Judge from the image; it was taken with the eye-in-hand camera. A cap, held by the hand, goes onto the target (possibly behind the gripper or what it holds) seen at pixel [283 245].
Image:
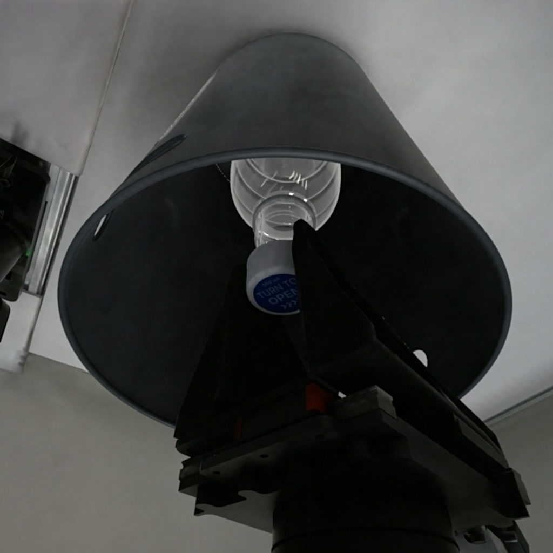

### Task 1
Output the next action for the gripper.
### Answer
Tilt the cap's tail end 2.4° to the left and 4.1° nearer to the camera, pivoting on its leading end. Move the cap 2.0 mm nearer to the camera. Then slide it straight on.
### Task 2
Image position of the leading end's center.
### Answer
(282, 266)
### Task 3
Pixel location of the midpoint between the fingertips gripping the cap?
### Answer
(288, 254)
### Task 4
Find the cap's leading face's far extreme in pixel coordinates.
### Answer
(281, 289)
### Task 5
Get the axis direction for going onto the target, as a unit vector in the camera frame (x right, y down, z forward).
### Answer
[0.04, -0.67, 0.74]
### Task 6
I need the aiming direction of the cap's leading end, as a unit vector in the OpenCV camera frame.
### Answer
[-0.01, -0.72, 0.69]
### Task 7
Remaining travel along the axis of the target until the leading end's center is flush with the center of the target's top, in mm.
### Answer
12.4 mm
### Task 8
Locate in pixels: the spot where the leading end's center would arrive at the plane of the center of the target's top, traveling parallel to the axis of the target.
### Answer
(282, 248)
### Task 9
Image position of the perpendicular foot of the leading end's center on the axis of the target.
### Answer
(282, 262)
